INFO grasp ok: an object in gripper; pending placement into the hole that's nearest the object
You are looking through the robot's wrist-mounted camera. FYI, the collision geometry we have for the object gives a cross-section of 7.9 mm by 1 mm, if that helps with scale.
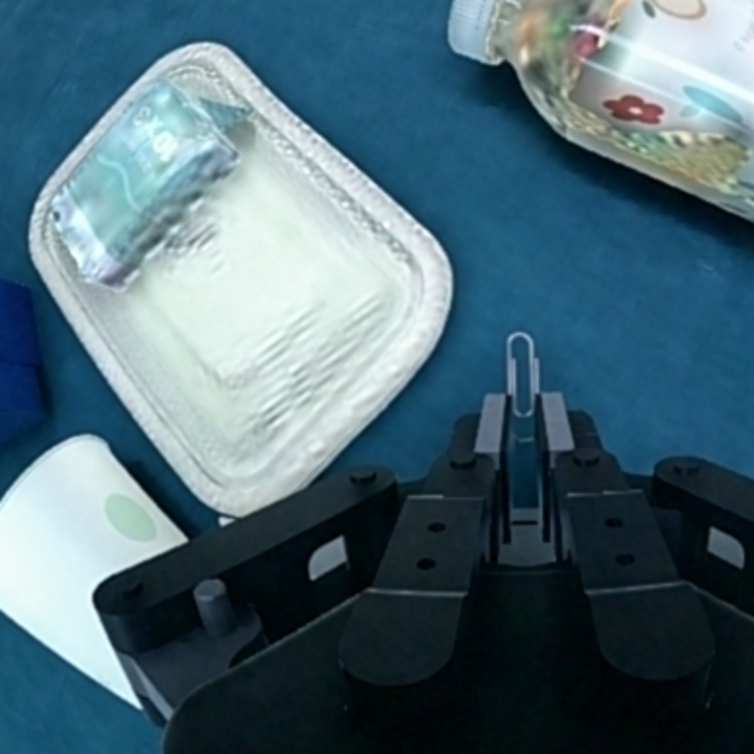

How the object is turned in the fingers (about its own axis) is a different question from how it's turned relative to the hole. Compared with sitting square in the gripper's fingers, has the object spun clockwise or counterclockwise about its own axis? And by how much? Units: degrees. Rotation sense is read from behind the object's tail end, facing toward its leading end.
Hard to tell from this view: probably between 18° clockwise and 12° counterclockwise. I'd look again from closer, or from another side.
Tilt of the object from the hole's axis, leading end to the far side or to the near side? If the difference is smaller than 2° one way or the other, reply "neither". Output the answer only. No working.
near side
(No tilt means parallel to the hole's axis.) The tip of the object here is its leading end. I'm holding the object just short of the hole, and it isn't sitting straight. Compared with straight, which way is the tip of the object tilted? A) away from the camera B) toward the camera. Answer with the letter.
B
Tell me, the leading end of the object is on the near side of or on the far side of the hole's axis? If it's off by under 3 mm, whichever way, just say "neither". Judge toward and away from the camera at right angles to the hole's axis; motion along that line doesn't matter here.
far side
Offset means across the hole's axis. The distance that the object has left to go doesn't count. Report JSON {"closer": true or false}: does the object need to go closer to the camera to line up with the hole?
{"closer": true}
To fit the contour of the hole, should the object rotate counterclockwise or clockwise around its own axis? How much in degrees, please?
Hard to tell from this view: probably between 19° clockwise and 11° counterclockwise. A closer look or another angle would help.
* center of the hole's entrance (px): [520, 522]
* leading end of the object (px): [524, 442]
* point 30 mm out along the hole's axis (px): [518, 418]
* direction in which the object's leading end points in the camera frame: [0.03, 1.00, -0.02]
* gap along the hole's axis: 22 mm
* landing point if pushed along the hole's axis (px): [526, 514]
